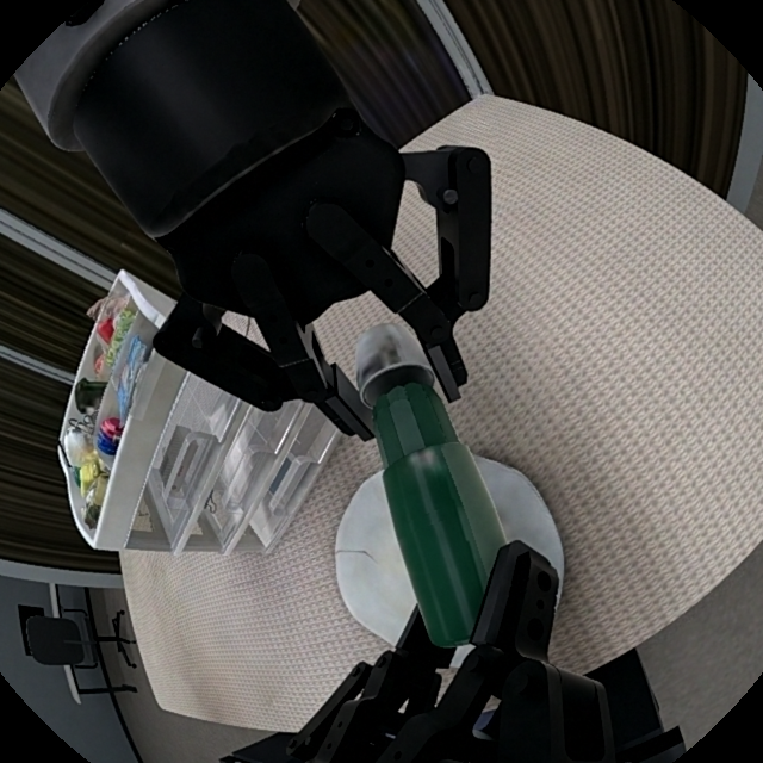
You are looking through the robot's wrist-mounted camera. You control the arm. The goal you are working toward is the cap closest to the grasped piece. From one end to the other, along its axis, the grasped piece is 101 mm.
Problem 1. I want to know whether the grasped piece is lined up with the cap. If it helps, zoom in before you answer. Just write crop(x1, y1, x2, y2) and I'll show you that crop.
crop(210, 150, 670, 610)
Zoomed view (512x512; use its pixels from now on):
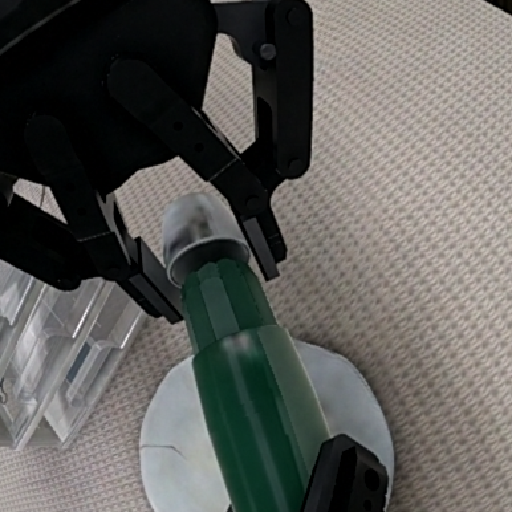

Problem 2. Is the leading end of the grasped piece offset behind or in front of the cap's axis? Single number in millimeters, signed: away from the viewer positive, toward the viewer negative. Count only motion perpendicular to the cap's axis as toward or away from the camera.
-7.6

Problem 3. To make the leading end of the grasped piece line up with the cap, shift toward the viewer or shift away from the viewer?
Away

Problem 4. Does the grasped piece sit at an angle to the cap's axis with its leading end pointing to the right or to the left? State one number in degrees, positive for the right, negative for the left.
0

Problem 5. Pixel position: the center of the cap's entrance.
[210, 265]

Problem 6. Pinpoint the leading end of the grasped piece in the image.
[216, 280]

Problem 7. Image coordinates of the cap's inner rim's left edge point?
[173, 278]

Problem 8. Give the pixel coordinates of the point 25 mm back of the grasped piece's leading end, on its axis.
[235, 335]

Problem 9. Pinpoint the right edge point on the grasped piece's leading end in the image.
[251, 268]

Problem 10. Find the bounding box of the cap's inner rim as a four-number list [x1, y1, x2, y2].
[172, 240, 247, 288]

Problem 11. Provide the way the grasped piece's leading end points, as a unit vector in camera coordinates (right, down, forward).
[-0.25, -0.77, 0.58]

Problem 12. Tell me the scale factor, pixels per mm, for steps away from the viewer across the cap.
1.3

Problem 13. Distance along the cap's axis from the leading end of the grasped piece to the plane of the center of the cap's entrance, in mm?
12.9 mm

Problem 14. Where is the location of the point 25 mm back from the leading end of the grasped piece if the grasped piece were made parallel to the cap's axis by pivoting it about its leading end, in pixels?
[234, 335]

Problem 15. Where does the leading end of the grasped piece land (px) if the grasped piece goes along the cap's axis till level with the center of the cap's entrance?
[207, 256]
